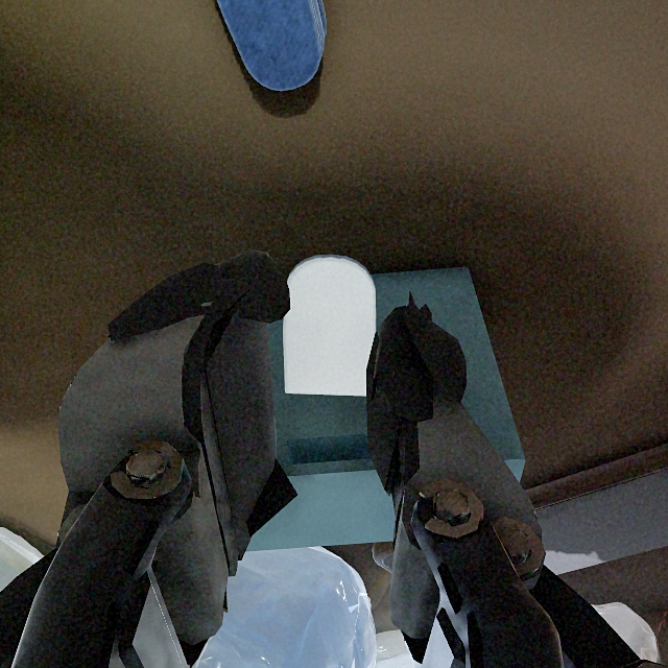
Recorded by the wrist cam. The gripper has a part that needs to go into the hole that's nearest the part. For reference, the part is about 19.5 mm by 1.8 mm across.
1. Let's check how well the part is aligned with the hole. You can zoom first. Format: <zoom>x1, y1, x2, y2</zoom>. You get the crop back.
<zoom>140, 200, 500, 560</zoom>
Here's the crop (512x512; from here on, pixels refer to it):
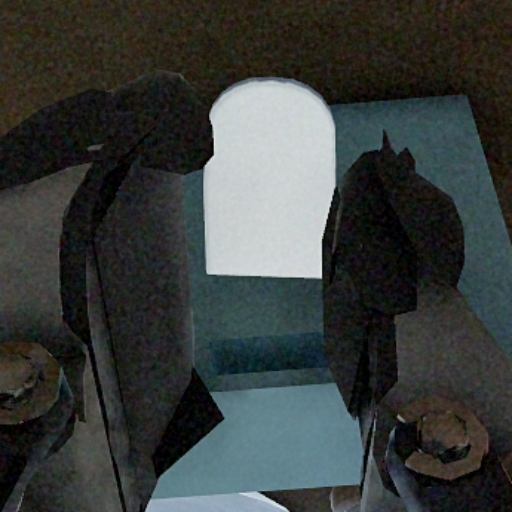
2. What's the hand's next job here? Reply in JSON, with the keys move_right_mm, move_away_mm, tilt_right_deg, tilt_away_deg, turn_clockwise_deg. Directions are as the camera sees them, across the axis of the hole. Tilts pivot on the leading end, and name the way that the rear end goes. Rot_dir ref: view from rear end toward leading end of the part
{"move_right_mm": 0.4, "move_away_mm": 0.3, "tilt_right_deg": -5, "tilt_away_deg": -4, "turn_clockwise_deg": -4}
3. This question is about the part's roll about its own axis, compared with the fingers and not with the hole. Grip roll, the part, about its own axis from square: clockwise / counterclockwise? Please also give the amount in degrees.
0°
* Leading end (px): [267, 273]
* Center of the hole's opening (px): [279, 352]
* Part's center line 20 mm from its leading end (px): [269, 177]
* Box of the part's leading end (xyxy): [206, 267, 329, 279]
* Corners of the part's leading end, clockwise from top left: [207, 267], [329, 271], [329, 279], [206, 275]
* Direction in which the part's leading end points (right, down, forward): [-0.02, 0.75, 0.66]
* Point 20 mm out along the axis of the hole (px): [271, 282]
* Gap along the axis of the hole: 22.7 mm
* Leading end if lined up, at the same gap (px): [270, 271]
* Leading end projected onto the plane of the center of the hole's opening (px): [277, 354]
